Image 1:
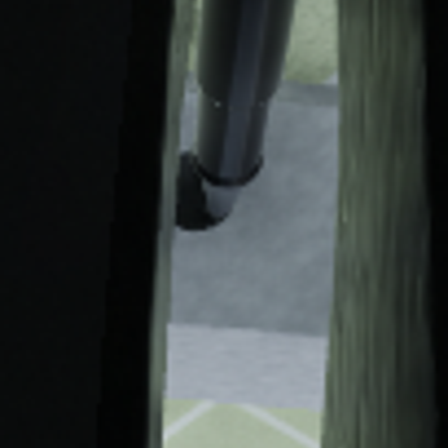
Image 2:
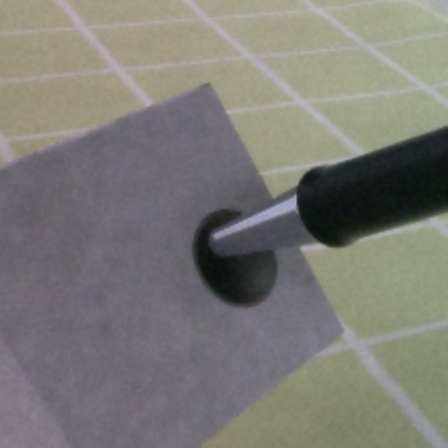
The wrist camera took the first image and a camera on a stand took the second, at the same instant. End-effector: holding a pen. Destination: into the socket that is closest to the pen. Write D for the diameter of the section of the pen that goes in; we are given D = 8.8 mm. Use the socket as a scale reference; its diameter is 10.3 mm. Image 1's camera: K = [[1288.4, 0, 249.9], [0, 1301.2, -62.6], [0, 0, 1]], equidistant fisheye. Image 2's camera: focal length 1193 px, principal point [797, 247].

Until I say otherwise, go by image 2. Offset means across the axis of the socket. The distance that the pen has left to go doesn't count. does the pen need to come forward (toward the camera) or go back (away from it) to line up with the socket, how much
back, 4 mm
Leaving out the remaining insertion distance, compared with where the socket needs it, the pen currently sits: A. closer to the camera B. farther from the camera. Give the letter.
A
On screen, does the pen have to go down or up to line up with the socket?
Down
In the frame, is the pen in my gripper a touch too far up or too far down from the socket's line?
up
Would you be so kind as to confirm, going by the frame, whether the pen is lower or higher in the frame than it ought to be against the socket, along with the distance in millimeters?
Higher, 2 mm
